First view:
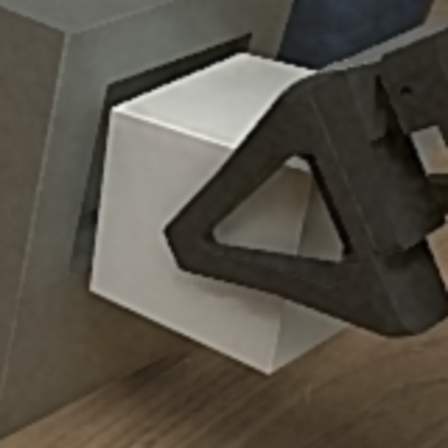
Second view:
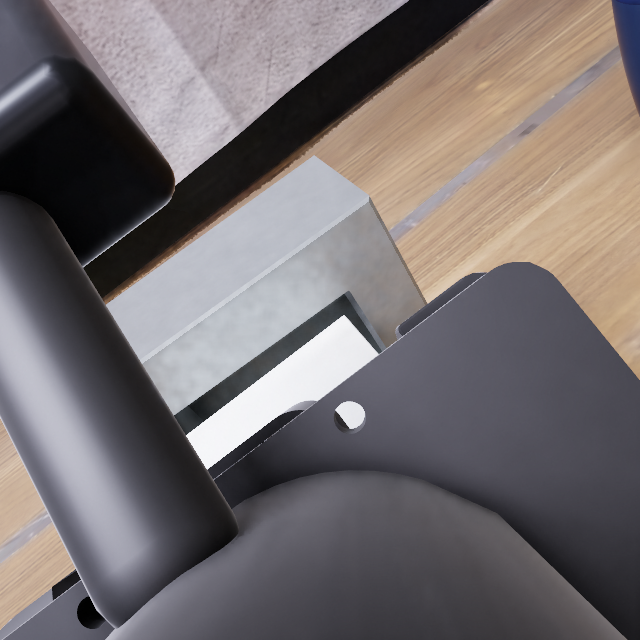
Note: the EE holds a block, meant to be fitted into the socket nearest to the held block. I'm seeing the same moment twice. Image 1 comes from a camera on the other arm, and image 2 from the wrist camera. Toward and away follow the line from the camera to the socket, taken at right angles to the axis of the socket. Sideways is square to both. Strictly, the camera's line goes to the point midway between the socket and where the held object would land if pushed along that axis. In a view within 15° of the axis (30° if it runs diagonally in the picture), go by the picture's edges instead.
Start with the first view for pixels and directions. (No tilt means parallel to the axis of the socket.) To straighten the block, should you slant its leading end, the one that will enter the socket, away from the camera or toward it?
toward
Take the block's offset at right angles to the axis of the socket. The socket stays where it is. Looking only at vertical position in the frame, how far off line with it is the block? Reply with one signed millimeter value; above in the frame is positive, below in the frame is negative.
-3.7 mm
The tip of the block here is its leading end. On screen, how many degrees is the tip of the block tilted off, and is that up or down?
5°, down
